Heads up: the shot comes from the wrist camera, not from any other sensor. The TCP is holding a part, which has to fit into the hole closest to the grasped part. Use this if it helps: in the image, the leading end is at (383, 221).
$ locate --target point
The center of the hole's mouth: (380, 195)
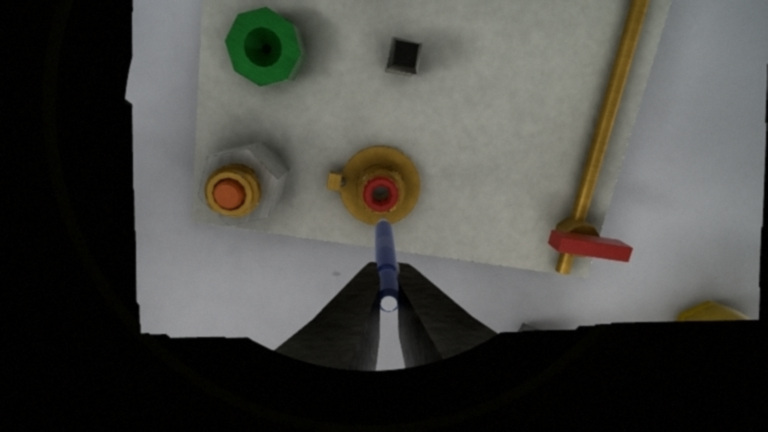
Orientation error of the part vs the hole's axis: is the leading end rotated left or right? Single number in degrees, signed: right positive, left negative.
0
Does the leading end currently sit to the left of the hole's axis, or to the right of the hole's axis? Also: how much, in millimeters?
Right, 0.4 mm
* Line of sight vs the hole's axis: 13°
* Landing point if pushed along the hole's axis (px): (381, 209)
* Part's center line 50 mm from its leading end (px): (386, 265)
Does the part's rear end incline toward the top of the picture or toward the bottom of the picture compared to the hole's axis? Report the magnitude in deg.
Down, 1°
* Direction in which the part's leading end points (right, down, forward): [-0.02, -0.29, 0.96]
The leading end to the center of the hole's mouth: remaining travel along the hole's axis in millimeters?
Unclear from nearly end-on: probably 3 to 26 mm. A look from the side would settle it.
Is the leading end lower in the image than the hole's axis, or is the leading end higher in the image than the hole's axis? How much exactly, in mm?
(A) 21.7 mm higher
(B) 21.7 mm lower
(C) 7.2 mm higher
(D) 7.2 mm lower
D
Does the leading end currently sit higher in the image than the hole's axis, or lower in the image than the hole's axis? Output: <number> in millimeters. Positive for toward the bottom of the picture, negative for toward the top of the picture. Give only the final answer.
7.2
